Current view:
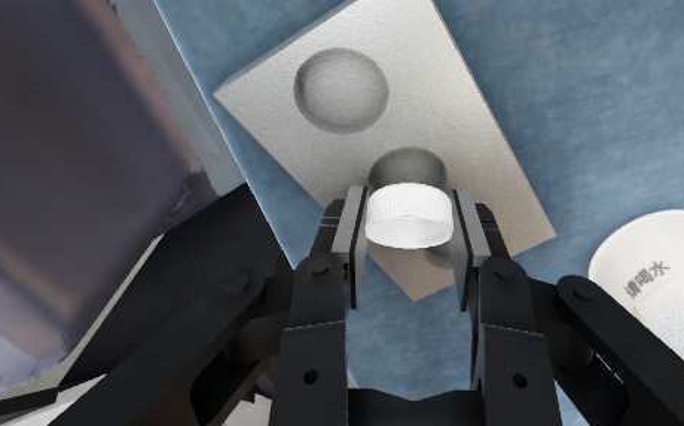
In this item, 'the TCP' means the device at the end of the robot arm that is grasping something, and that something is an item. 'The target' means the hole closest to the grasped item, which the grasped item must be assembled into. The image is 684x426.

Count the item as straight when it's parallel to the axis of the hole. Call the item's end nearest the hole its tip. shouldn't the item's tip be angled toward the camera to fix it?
no

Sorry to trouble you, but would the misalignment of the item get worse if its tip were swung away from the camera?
No

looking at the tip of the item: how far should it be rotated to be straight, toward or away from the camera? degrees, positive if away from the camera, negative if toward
+24°

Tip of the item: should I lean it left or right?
Left.
